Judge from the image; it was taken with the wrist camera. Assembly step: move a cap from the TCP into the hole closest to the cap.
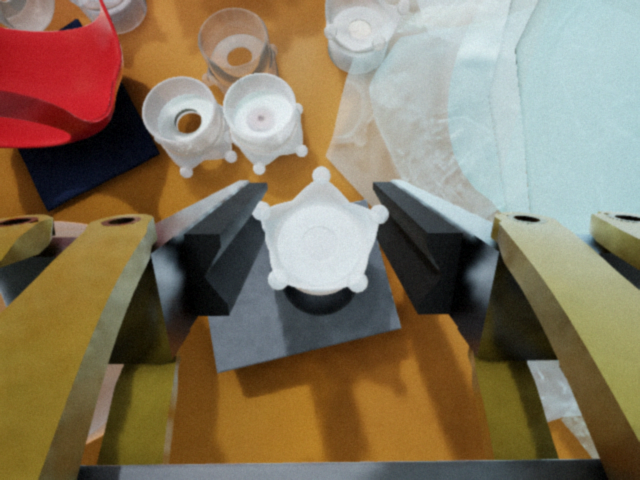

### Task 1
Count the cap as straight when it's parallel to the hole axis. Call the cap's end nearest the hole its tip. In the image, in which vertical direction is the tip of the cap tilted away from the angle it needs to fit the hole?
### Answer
Down
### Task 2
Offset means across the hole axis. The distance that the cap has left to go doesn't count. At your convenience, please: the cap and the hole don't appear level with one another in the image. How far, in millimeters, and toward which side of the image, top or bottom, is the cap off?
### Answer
Toward the top, 9.1 mm
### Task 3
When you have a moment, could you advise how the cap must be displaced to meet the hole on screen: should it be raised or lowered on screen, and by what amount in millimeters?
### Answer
Lowered, 9.1 mm
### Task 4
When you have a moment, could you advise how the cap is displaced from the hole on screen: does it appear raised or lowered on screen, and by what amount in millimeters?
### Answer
Raised, 9.1 mm
